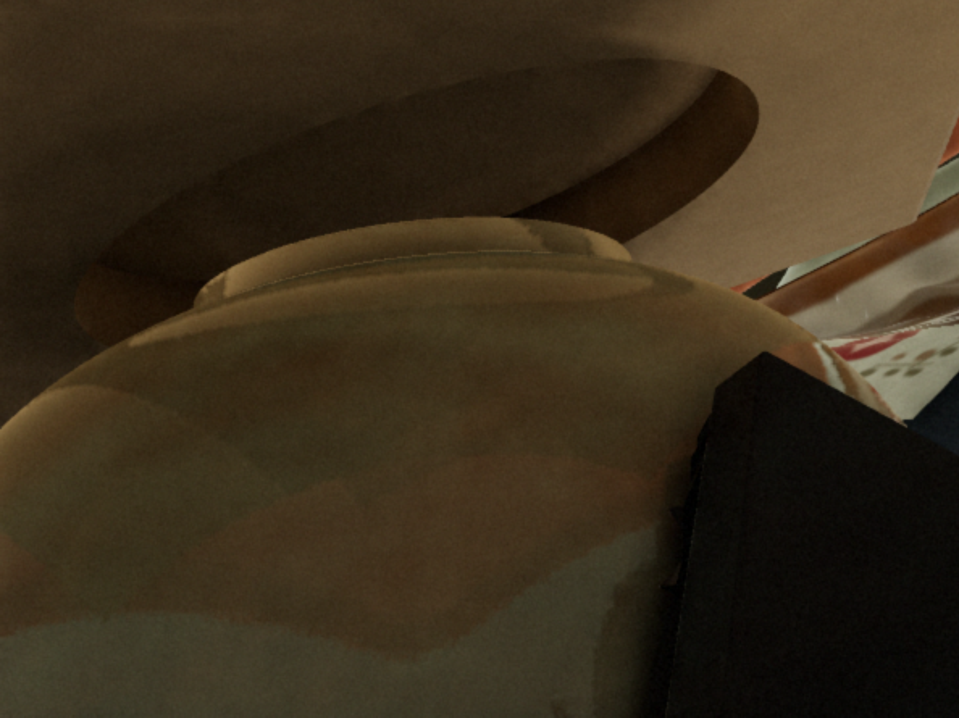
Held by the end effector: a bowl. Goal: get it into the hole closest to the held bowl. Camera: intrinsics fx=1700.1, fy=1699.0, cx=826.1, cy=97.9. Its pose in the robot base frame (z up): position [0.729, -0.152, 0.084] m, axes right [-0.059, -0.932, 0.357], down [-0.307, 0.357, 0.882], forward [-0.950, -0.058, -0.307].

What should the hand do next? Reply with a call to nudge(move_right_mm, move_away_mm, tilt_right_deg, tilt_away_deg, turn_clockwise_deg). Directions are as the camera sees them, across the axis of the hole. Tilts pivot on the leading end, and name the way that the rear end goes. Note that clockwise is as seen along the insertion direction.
nudge(4.0, 1.9, 11, 1, 0)

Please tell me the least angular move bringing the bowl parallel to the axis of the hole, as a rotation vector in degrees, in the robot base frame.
[11, -3, 0]

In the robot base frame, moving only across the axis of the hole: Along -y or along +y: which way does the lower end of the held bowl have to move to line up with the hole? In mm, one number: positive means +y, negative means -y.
-3.6

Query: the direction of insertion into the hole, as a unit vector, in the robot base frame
[0.00, 0.00, -1.00]

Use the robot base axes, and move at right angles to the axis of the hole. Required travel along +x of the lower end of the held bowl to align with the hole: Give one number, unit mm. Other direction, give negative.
-2.7
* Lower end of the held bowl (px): (419, 287)
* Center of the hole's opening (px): (439, 223)
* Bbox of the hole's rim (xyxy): [74, 59, 759, 359]
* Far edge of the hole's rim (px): (463, 310)
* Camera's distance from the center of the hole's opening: 19.4 cm
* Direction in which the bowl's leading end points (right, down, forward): [-0.17, -0.92, 0.36]
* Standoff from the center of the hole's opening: 7.0 mm
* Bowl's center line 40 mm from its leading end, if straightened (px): (531, 650)
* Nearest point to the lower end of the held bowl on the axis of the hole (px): (457, 280)
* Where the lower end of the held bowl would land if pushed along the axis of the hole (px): (401, 229)
